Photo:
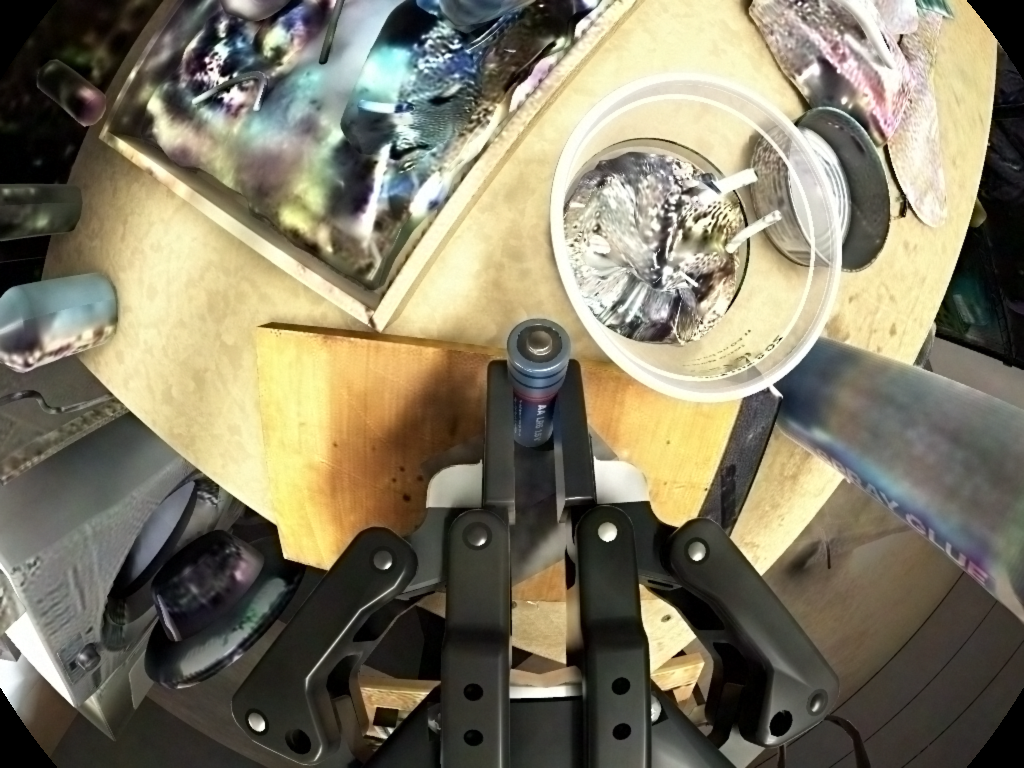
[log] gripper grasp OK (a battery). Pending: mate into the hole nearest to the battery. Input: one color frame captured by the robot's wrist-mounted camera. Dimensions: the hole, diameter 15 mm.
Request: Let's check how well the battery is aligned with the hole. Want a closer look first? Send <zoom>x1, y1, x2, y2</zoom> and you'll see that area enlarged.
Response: <zoom>390, 270, 620, 500</zoom>
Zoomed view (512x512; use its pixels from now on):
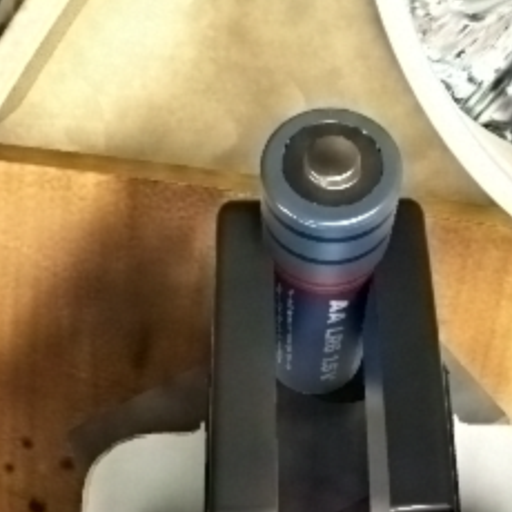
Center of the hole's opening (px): (347, 361)
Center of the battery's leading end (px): (314, 350)
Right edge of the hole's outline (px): (397, 349)
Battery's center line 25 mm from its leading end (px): (321, 274)
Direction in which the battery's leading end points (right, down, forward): [0.01, 0.46, 0.89]
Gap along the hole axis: 2 mm
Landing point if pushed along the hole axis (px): (316, 360)
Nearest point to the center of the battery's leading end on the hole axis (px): (344, 351)
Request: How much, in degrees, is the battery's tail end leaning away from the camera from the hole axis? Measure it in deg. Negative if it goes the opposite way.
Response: -21.0
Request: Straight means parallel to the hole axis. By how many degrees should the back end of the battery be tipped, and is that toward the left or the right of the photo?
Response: 7.8°, toward the left.
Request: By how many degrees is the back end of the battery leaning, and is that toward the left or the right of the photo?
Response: 7.8°, toward the right.
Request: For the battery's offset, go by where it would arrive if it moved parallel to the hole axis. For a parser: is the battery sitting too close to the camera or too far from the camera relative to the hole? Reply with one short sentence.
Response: It is too far from the camera.
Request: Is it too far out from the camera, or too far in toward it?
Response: Too far out from the camera, 2 mm.
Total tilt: 22.3°
